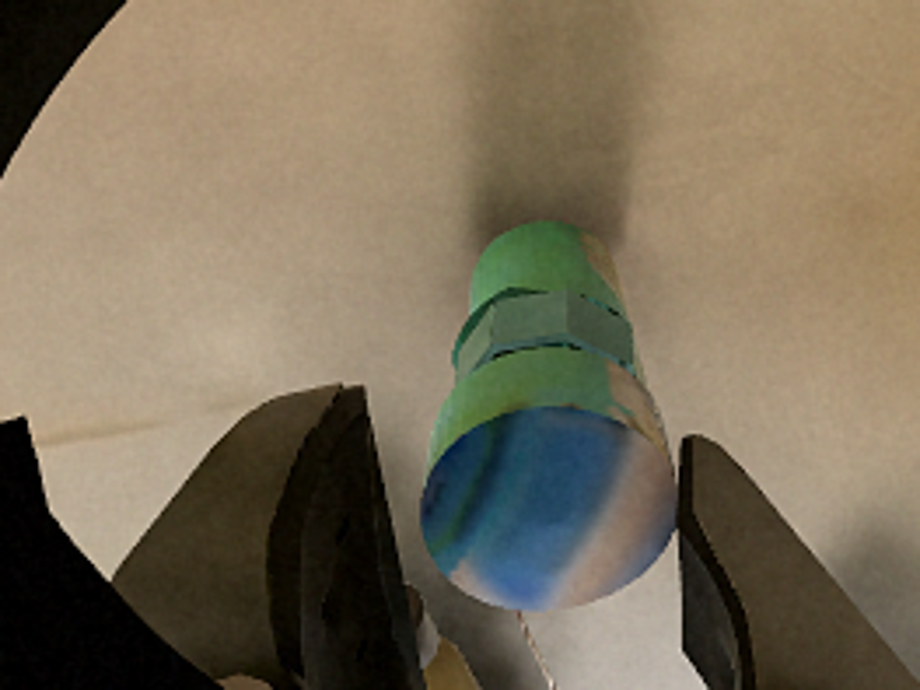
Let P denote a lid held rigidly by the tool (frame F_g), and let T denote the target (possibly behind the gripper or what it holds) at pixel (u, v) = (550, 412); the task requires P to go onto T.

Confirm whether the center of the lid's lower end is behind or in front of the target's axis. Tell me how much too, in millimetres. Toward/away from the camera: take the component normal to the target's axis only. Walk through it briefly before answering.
Leading end at (545,450), target at (550,412)
Gap along the axis ≈ 12.4 mm
Pushed straight on, it lands at (547,388)
Its miss has a component of 24.3 px toward the viewer
Scale that way ≈ 5.47 px/mm
Offset = 24.3 / 5.47 = 4.4 mm
Answer: In front, 4.4 mm

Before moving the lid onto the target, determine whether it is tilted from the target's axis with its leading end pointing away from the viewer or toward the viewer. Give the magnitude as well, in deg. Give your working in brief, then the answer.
Leading end at (545,450)
10 mm back along its center line: (543,500)
If it were straight, that would be at (543,507)
The difference has a component of 5.8 px toward the viewer
At about 5.91 px/mm, that's 5.8 / 5.91 = 1.0 mm
Its back end leans asin(1.0 / 10) = 6° that way, so its leading end points away from the viewer
Answer: Away, 6°
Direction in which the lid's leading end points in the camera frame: [0.11, -0.42, 0.90]
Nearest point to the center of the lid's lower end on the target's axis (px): (549,475)
